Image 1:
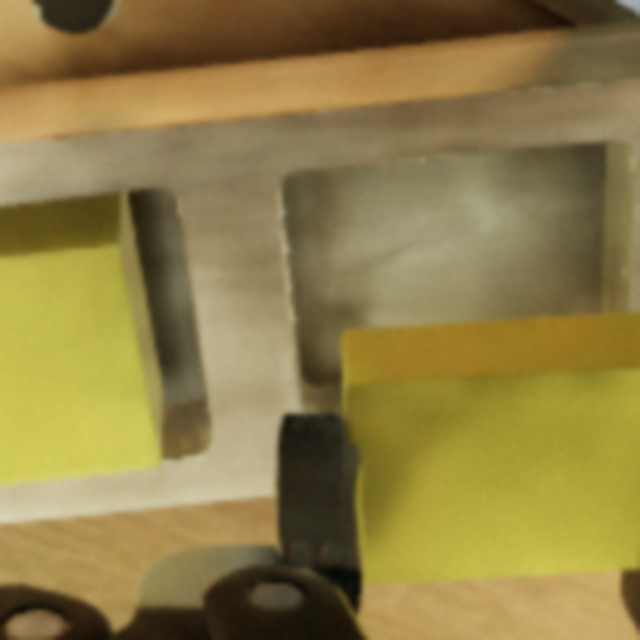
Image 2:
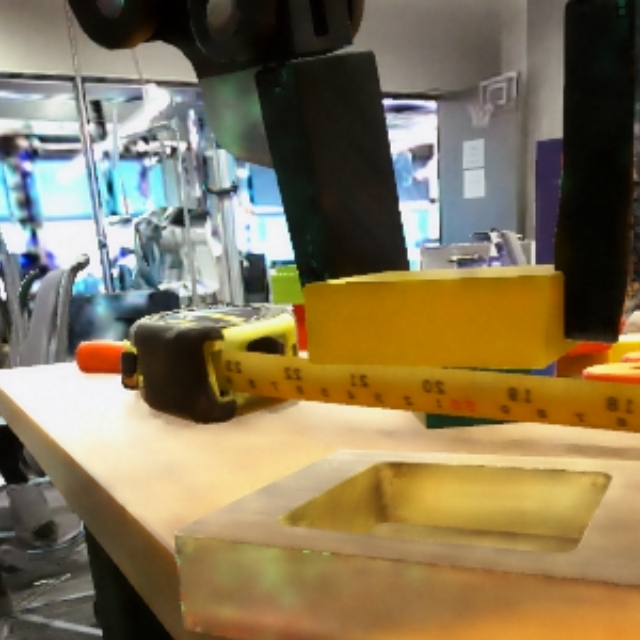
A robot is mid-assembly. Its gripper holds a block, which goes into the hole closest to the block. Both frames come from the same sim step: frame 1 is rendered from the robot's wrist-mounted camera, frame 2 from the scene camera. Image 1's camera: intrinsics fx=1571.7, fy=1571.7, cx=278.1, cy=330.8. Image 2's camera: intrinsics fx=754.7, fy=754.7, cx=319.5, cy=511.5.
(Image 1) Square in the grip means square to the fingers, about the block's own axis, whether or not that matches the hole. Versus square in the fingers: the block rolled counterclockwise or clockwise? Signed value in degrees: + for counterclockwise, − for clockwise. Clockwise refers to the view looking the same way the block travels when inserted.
7

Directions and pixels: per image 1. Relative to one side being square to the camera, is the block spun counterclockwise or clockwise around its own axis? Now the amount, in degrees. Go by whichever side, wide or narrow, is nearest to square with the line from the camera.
clockwise, 11 degrees

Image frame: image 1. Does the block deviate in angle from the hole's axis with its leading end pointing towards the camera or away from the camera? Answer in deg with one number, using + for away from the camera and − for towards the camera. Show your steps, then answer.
If it were straight, the block would be seen about 39° from end-on
It's seen about 36° from end-on
Its tail end leans 39 - 36 = 3° towards the camera, so its leading end points away from the camera
So: 3

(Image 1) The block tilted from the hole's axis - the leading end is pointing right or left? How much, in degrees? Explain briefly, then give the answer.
Leading end at [491, 421]
10 mm back along its center line: [504, 478]
If it were straight, that would be at [506, 481]
The difference has a component of 1.9 px left
At about 9.9 px/mm, that's 1.9 / 9.9 = 0.2 mm
Its tail end leans asin(0.2 / 10) = 1° that way, so its leading end points right
So: right, 1 degree

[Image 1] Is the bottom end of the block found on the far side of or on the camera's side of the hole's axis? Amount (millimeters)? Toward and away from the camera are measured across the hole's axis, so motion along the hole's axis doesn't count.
far side, 2.4 mm

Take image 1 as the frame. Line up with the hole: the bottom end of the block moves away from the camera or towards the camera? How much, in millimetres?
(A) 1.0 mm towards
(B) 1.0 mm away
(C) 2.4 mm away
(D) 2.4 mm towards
D

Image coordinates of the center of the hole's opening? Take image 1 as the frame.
[458, 299]

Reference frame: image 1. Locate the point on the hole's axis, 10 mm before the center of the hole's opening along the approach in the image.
[471, 348]

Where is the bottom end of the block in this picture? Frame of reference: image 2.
[452, 351]

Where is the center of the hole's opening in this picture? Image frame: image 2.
[453, 498]

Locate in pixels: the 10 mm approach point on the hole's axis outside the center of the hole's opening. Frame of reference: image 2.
[452, 430]

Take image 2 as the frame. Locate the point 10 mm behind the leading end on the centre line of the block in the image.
[452, 277]

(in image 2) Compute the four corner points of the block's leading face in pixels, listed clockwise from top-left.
[307, 365], [384, 339], [589, 339], [550, 370]

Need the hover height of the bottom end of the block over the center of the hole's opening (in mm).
20.6 mm

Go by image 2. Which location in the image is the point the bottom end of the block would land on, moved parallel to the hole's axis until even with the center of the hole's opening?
[455, 493]

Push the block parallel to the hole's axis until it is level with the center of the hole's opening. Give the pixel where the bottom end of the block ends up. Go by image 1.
[463, 315]
